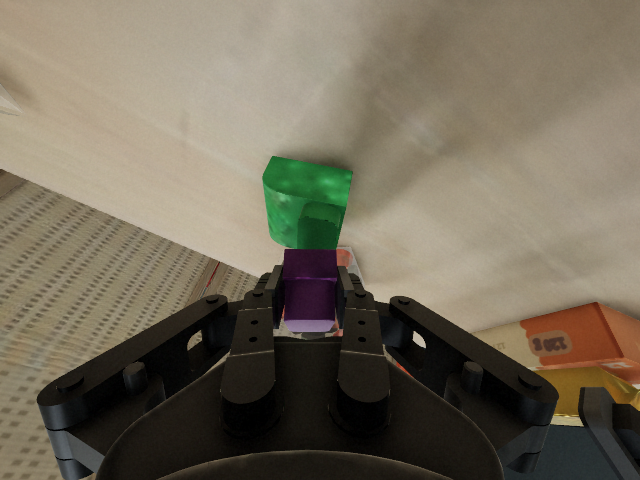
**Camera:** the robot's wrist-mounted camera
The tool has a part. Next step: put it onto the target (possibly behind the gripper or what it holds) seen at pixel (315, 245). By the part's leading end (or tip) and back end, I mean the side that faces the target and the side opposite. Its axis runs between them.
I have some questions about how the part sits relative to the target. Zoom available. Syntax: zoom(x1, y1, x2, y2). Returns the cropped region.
zoom(200, 200, 360, 360)
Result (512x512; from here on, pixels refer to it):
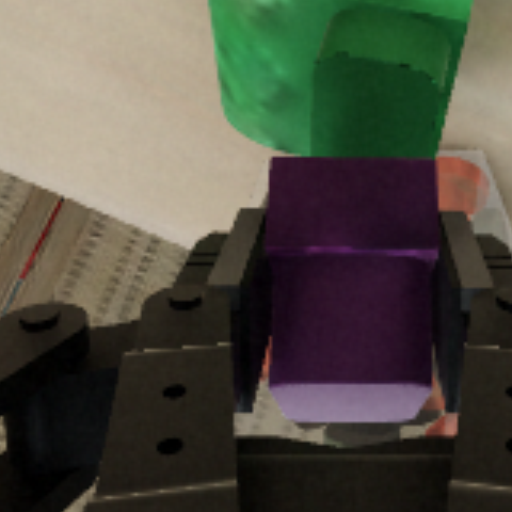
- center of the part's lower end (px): (352, 215)
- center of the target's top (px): (368, 144)
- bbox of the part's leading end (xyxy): [269, 155, 437, 258]
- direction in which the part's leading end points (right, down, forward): [-0.01, -0.90, 0.44]
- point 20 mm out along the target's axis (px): (349, 219)
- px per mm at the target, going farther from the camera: 2.5
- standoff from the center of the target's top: 17 mm
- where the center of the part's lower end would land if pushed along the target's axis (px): (369, 151)
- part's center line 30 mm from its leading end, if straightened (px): (319, 346)
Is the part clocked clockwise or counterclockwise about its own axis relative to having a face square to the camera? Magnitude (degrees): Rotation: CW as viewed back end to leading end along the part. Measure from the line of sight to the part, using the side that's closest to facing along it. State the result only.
0 degrees
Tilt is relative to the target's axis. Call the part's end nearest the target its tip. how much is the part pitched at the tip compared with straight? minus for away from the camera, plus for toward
+10°
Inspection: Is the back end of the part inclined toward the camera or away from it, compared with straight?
The back end is inclined 10° away from the camera.
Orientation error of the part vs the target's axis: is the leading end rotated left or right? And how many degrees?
left, 13 degrees
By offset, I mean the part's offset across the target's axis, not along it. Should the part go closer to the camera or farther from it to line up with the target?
Closer
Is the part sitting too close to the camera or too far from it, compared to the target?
Too far
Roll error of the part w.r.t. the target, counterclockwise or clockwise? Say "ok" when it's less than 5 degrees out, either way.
ok
